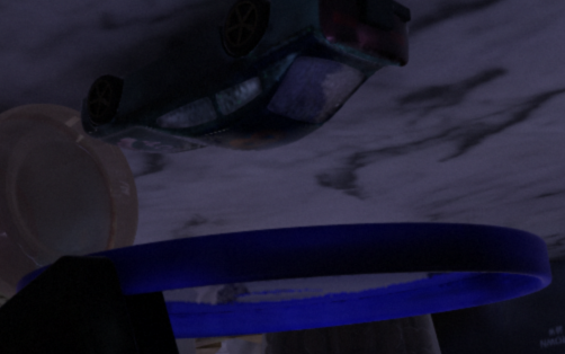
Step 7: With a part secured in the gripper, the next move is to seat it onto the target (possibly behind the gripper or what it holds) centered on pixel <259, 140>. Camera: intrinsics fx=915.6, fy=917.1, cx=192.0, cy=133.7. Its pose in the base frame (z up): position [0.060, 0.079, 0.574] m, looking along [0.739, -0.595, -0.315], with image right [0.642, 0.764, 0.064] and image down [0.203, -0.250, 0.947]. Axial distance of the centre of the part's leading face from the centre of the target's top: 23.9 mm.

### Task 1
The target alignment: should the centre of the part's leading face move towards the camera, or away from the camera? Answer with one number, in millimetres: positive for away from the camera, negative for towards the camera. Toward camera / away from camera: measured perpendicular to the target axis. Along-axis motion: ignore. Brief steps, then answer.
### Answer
Leading end at [275, 269], target at [259, 140]
Gap along the axis ≈ 23.9 mm
Pushed straight on, it lands at [263, 137]
Its miss has a component of 2.6 px towards the camera
Scale that way ≈ 1.69 px/mm
Offset = 2.6 / 1.69 = 1.5 mm
Answer: 1.5
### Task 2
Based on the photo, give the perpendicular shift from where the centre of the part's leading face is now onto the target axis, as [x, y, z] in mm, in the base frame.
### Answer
[0.9, -1.5, 0.0]
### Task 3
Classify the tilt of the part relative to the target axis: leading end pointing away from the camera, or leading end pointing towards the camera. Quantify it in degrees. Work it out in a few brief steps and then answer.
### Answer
If it were straight, the part would be seen about 80° from end-on
It's seen about 82° from end-on
Its tail end leans 82 - 80 = 2° away from the camera, so its leading end points towards the camera
Answer: towards, 2°
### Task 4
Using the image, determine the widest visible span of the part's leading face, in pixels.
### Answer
531 px
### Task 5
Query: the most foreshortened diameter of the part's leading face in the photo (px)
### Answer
77 px
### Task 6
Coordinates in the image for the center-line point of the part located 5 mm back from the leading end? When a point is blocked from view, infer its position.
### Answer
[278, 299]
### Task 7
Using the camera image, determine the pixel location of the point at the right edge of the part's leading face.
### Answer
[535, 248]
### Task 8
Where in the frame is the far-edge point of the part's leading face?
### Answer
[277, 297]
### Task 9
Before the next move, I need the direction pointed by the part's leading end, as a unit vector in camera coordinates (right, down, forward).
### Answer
[-0.07, -0.96, 0.29]
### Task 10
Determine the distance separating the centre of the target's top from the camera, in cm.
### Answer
16.6 cm
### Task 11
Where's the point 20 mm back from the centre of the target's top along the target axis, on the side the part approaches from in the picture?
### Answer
[269, 249]
